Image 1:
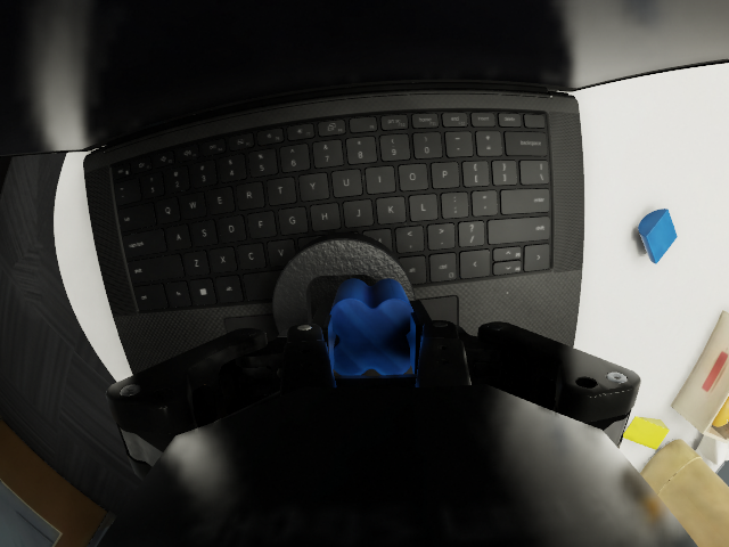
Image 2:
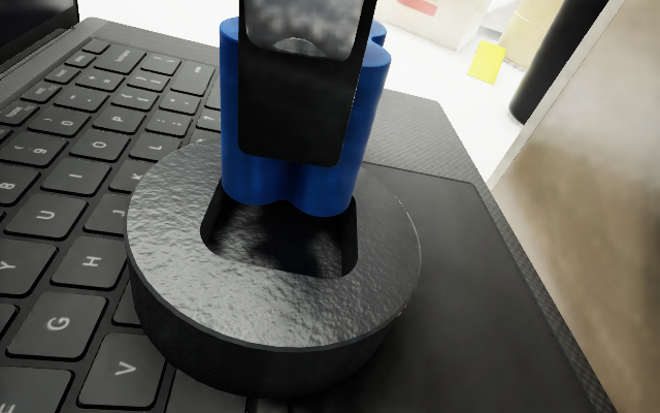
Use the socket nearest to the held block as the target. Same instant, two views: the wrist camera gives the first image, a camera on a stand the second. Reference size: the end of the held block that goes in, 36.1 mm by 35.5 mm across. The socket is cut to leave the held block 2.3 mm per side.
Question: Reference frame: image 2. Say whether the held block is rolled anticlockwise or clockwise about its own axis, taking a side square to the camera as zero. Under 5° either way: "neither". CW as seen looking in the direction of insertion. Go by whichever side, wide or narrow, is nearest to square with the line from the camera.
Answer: neither
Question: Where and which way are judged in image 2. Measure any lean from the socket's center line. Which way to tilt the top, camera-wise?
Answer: Away from the camera.
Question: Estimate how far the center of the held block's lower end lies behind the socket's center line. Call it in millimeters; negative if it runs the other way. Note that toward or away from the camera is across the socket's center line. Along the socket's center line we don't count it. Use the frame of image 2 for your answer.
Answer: 14.2
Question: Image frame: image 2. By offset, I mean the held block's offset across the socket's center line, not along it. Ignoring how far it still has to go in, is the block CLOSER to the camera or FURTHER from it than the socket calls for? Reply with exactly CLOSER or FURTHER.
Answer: FURTHER
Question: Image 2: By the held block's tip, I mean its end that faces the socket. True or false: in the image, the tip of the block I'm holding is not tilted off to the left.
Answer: True
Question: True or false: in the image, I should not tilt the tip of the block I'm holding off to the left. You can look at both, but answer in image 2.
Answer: False
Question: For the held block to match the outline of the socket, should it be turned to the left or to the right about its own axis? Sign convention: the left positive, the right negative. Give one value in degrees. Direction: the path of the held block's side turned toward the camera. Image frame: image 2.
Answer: -1
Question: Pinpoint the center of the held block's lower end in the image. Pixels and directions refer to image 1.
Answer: (370, 311)
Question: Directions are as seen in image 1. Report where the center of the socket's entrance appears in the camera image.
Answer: (343, 311)
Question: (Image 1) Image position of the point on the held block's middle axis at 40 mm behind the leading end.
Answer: (372, 338)
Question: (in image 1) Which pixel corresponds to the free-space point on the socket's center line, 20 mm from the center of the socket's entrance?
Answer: (342, 325)
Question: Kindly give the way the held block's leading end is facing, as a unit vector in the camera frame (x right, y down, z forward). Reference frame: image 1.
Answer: [0.00, -0.18, 0.98]
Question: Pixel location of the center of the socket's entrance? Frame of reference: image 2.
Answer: (286, 213)
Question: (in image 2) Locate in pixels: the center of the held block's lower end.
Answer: (291, 171)
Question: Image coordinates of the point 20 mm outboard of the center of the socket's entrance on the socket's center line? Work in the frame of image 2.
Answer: (301, 153)
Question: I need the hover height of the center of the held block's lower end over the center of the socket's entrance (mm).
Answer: 3.9 mm
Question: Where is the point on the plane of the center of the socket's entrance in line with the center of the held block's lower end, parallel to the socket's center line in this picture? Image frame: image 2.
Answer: (288, 181)
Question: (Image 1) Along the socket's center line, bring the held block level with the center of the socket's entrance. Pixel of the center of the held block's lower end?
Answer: (370, 308)
